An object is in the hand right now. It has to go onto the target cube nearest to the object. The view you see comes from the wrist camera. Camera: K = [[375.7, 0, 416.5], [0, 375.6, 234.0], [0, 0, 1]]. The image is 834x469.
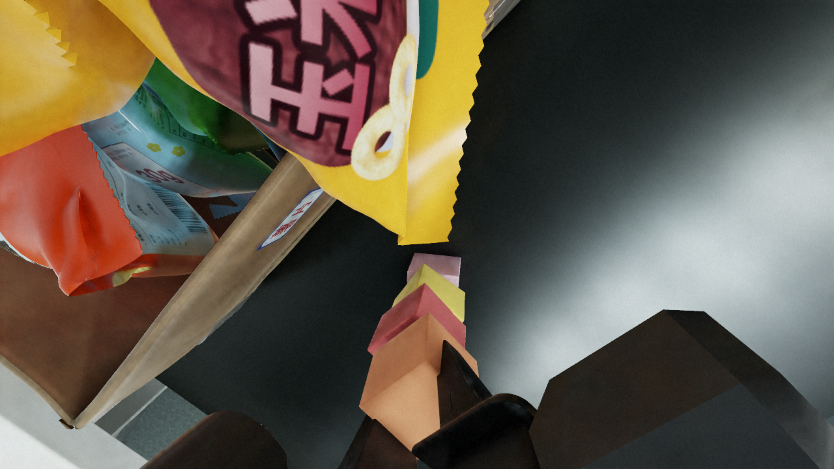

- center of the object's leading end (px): (424, 356)
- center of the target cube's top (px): (414, 357)
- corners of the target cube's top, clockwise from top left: (365, 350), (415, 312), (465, 364), (413, 397)
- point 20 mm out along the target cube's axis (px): (408, 384)
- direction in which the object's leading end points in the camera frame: [0.06, -0.32, 0.95]
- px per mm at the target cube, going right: 2.0
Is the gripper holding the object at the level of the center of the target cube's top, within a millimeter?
no
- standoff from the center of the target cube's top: 9.0 mm
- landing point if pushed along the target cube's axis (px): (427, 345)
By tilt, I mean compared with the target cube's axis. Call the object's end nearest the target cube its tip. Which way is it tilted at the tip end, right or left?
left
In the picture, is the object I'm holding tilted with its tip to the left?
Yes
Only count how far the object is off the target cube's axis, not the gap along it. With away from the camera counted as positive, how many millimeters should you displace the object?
8.6 mm
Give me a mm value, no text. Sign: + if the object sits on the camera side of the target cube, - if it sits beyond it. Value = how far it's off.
8.6
